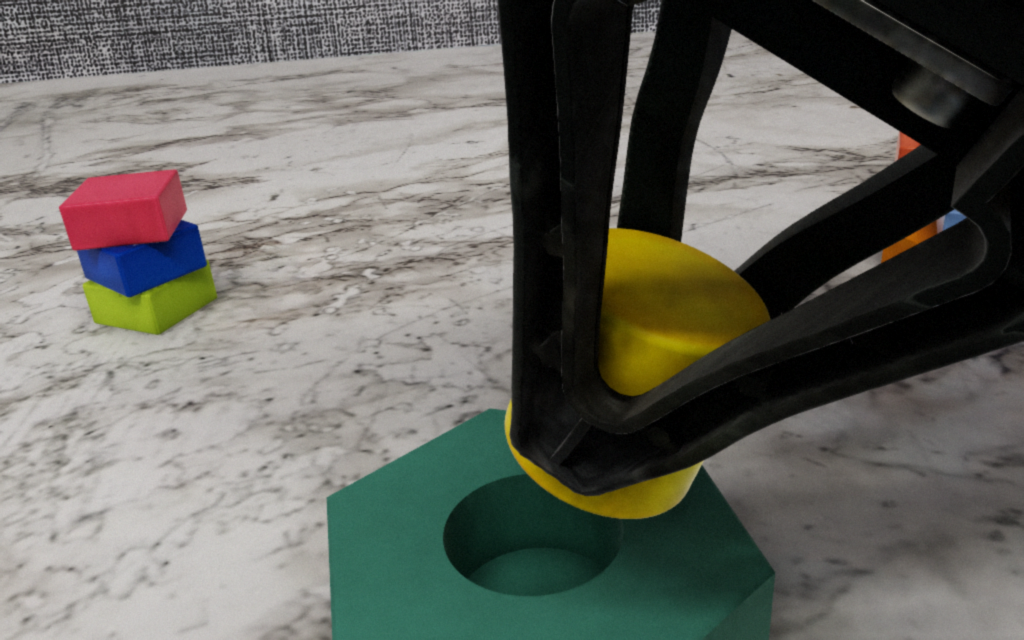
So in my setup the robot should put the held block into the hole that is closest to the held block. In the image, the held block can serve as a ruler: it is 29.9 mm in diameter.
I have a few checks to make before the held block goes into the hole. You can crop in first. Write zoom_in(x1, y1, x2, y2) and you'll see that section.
zoom_in(330, 140, 830, 640)
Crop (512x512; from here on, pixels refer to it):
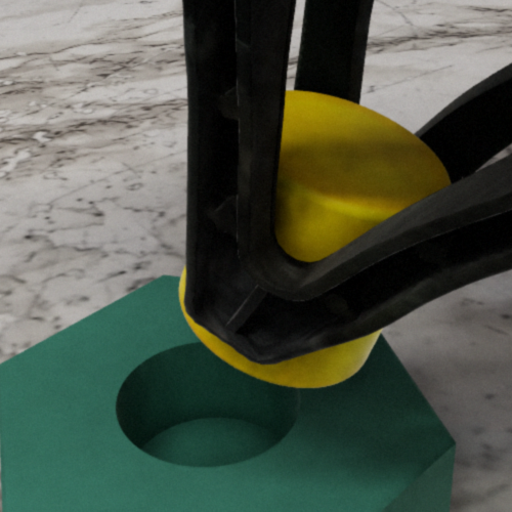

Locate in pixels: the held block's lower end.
(272, 315)

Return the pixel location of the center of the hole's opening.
(207, 398)

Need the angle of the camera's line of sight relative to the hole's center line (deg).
49

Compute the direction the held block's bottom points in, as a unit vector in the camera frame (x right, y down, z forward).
[-0.26, 0.80, 0.53]

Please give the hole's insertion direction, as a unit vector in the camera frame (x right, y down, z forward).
[0.06, 0.88, 0.46]

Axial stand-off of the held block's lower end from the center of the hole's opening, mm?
22.7 mm

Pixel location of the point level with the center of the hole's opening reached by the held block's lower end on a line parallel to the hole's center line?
(275, 430)

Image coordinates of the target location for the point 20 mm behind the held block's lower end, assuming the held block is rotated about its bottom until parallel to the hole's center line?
(270, 198)

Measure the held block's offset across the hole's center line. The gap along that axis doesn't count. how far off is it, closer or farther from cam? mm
closer, 8.2 mm

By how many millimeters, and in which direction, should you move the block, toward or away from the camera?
8.2 mm away from the camera

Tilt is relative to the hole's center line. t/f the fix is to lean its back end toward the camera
false

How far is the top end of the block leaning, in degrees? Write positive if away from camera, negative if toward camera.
-6°

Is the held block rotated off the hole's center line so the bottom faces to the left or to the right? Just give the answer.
left
